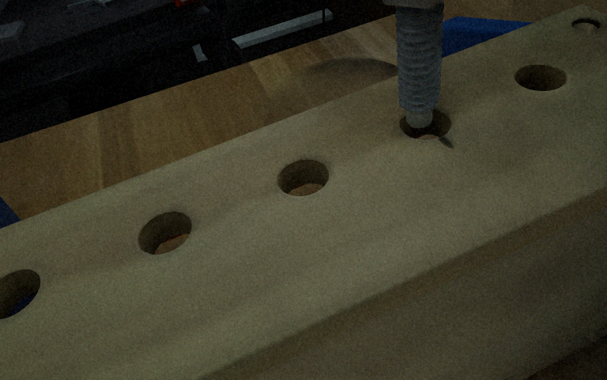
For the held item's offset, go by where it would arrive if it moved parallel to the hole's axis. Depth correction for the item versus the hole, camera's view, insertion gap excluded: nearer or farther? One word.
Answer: farther
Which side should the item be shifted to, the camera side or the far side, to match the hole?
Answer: The far side, 1.9 mm.
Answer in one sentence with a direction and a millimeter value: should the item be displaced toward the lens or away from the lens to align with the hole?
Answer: It should be displaced 1.9 mm away from the lens.
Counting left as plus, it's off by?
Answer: 1.8 mm
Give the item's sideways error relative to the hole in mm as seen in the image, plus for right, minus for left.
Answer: -1.8 mm
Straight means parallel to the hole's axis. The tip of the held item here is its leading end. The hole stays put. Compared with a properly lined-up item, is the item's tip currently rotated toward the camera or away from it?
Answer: The tip is rotated 5° away from the camera.
